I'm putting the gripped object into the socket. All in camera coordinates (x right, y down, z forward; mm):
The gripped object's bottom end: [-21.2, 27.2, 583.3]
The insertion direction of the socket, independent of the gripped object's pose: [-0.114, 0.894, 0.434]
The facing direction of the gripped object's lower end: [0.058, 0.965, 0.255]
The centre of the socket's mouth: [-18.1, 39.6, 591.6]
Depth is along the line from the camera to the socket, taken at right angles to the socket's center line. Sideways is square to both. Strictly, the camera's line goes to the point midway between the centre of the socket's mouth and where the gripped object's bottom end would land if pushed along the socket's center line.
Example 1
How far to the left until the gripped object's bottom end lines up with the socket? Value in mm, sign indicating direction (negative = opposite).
-4.7
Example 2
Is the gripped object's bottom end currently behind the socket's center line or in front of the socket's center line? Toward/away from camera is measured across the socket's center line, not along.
in front
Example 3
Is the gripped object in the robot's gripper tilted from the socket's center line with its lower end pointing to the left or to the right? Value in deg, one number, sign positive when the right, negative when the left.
10
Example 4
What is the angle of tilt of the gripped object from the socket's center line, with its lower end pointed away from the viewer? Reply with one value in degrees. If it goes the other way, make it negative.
-11
